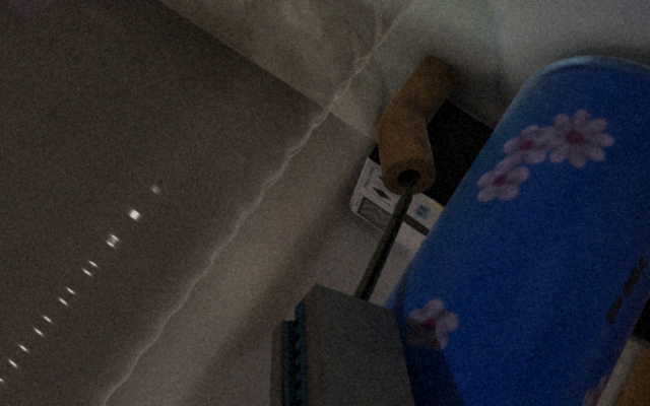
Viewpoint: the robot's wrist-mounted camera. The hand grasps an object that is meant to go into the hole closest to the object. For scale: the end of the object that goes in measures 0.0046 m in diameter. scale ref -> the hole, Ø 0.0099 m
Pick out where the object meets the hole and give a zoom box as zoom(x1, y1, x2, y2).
zoom(390, 120, 510, 240)
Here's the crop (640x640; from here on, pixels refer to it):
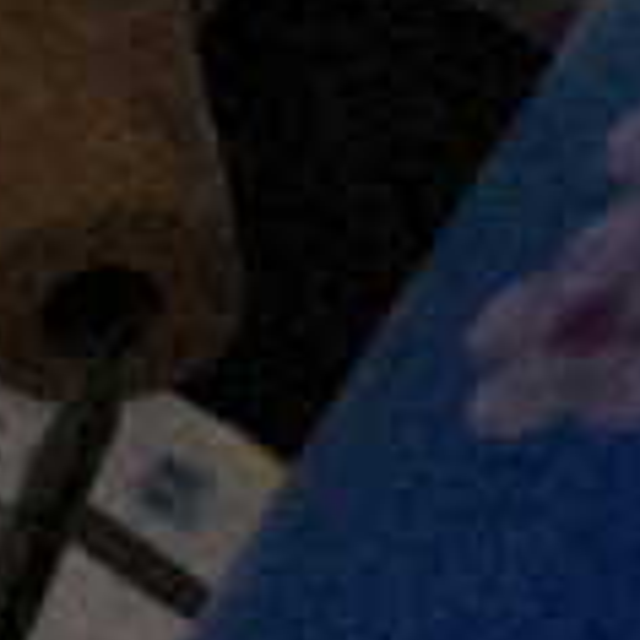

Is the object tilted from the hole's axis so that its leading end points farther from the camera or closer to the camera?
farther

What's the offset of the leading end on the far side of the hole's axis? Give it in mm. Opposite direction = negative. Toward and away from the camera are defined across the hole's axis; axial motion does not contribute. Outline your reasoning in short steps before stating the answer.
Leading end at [128, 325], hole at [102, 310]
Gap along the axis ≈ 7.3 mm
Pushed straight in, it lands at [116, 256]
Its miss has a component of 51.3 px closer to the camera
Scale that way ≈ 9.28 px/mm
Offset = 51.3 / 9.28 = 5.5 mm
Final answer: -5.5

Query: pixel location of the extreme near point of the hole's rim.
[94, 265]

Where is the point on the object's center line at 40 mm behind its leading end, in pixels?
[9, 592]

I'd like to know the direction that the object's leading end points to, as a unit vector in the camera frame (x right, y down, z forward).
[0.32, -0.45, 0.84]

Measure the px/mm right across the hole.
13.3

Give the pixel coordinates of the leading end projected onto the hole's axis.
[114, 380]
